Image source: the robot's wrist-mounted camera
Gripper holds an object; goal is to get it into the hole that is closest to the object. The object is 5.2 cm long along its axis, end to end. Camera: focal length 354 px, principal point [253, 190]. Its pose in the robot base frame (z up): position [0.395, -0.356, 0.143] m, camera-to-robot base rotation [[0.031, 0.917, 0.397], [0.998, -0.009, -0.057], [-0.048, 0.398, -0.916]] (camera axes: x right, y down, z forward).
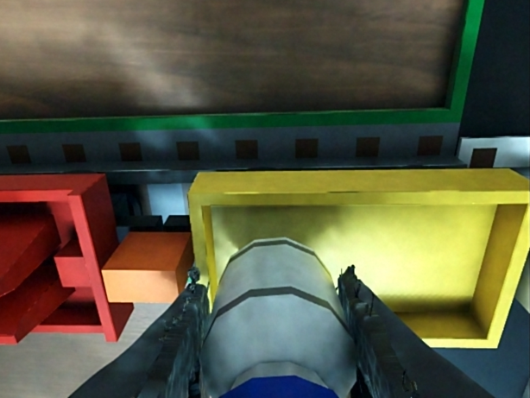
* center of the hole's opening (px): [354, 277]
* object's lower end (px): [275, 288]
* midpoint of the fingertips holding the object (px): [276, 303]
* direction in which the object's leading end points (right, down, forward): [0.04, -0.27, 0.96]
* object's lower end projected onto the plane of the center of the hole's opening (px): [275, 278]
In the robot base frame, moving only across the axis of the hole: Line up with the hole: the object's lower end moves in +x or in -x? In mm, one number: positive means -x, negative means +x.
+0.6
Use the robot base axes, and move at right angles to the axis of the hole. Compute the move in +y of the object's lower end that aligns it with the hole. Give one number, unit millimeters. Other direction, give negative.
+23.7
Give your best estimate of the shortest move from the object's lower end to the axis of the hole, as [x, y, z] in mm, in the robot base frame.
[-0.6, 23.7, 0.0]
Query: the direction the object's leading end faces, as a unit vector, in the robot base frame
[0.13, -0.01, -0.99]
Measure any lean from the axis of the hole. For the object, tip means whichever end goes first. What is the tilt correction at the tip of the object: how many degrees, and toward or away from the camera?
7.3° toward the camera
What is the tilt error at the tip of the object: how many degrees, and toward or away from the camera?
7.3° away from the camera
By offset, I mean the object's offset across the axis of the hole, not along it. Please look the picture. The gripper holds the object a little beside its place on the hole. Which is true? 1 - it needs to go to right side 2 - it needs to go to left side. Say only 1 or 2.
1
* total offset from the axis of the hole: 23.7 mm
